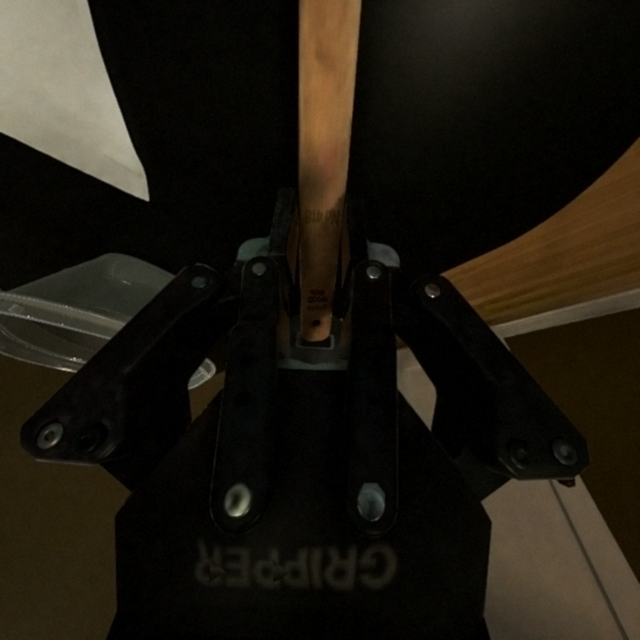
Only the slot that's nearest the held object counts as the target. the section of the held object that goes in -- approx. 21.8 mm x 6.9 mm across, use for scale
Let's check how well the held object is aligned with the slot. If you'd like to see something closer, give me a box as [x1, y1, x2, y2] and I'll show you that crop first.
[270, 260, 400, 390]
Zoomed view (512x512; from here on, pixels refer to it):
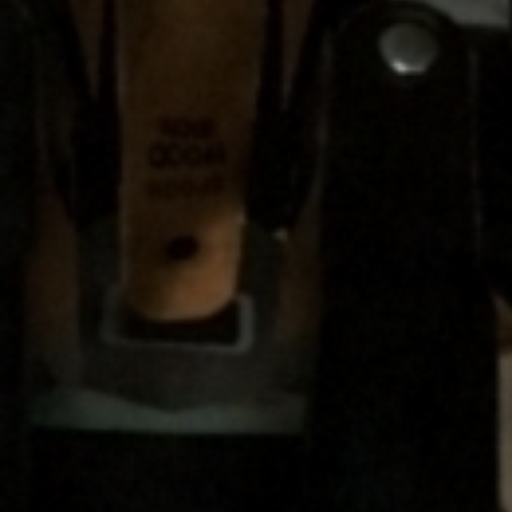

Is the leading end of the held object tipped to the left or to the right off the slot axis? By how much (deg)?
Left, 1°

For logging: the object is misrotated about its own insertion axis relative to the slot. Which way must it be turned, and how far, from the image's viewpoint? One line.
clockwise 12 degrees

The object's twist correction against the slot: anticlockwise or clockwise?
The twist correction is clockwise.

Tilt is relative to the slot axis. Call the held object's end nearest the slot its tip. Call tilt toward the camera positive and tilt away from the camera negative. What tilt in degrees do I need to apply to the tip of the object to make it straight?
-12°

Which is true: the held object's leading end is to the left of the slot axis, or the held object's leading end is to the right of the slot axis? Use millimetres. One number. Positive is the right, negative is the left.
0.0

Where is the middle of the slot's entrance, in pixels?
(177, 318)

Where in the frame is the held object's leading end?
(177, 309)

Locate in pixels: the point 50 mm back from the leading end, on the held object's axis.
(187, 104)

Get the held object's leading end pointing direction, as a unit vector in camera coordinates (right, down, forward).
[-0.05, 0.72, 0.69]

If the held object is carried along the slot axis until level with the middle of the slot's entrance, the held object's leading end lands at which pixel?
(177, 317)

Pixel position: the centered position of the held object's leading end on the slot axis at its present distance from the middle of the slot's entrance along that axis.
(177, 310)
